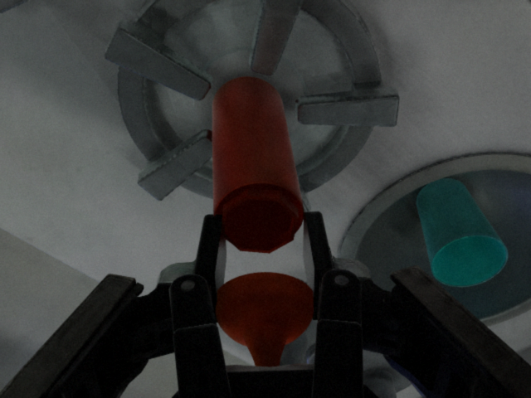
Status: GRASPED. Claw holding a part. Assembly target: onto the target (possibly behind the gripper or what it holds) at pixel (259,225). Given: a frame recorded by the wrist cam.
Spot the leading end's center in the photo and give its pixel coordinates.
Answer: [264, 302]

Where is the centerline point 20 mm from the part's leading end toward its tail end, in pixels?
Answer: [264, 355]

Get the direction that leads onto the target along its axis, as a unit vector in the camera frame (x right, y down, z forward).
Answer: [-0.01, -0.63, 0.77]

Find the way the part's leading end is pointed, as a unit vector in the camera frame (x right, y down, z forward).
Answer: [0.00, -0.69, 0.72]

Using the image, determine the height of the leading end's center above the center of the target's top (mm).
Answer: 27 mm

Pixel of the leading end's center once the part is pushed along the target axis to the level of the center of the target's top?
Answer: [263, 247]

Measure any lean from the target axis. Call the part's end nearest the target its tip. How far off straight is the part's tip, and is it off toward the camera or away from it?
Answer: 4.6°, toward the camera

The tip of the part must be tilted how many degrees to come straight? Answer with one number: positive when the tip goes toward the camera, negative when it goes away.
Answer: -4.6°

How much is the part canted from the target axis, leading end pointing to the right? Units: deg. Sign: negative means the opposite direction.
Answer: 0.6

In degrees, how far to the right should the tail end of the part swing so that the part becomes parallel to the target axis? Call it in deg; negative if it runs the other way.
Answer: 0.6

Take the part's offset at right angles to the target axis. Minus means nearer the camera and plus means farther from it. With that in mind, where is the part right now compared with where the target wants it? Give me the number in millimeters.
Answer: +11 mm

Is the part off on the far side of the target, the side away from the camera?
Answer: Yes

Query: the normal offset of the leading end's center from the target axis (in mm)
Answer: 11 mm
